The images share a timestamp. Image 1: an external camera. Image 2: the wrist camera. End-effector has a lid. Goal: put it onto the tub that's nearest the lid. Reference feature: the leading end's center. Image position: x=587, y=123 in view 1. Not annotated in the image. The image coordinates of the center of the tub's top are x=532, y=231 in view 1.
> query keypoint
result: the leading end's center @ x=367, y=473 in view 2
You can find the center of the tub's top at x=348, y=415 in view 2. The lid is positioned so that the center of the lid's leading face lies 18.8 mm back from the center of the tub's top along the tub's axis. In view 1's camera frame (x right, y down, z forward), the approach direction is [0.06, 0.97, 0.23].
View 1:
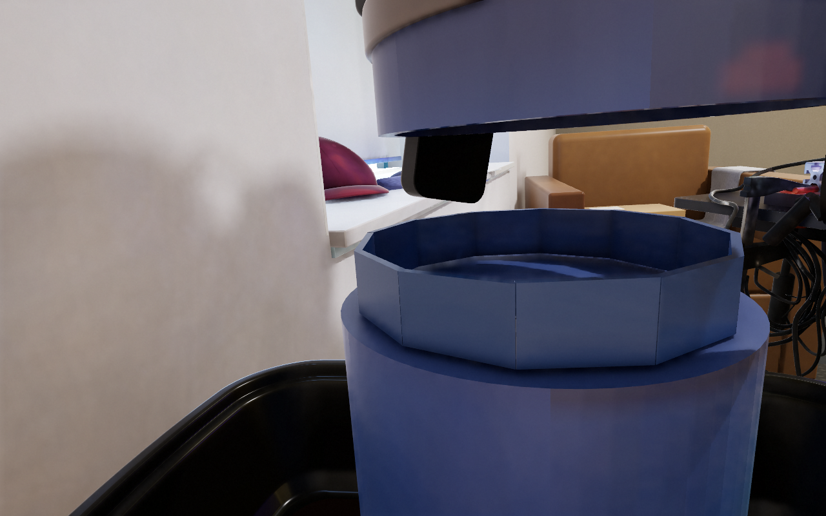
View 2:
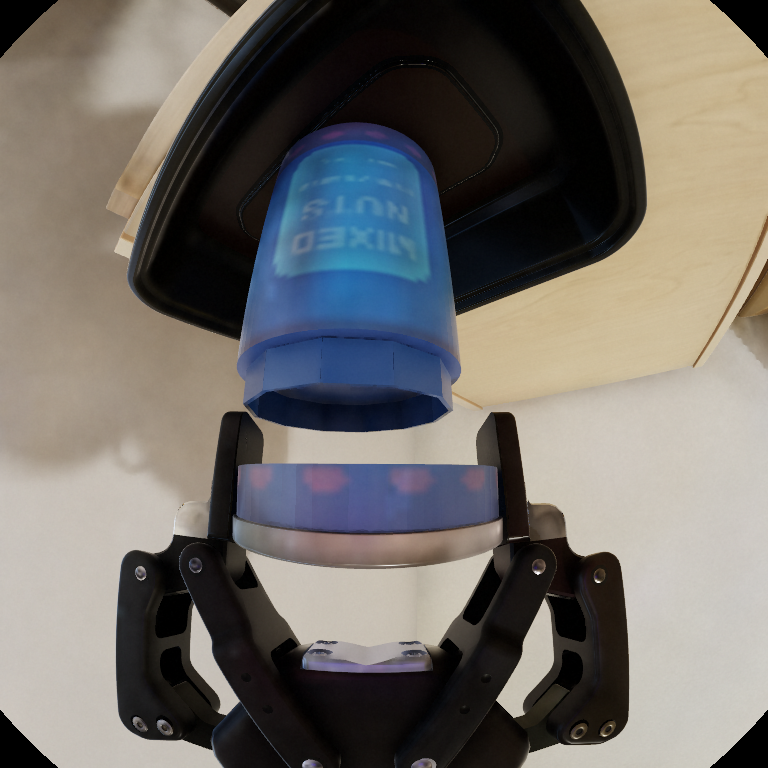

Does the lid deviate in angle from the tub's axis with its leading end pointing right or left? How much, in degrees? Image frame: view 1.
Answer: 0 deg
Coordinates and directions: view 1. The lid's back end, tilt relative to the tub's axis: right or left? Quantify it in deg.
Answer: 0 deg
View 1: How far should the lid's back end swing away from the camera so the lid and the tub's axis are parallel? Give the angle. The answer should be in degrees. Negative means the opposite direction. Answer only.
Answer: 0
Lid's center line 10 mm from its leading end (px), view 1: x=588, y=62
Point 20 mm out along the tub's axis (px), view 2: x=347, y=478
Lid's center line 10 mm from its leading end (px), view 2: x=367, y=507
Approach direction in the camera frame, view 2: [-0.01, -0.95, 0.30]
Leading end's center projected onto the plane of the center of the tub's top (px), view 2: x=367, y=410
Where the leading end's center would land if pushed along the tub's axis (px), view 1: x=585, y=229
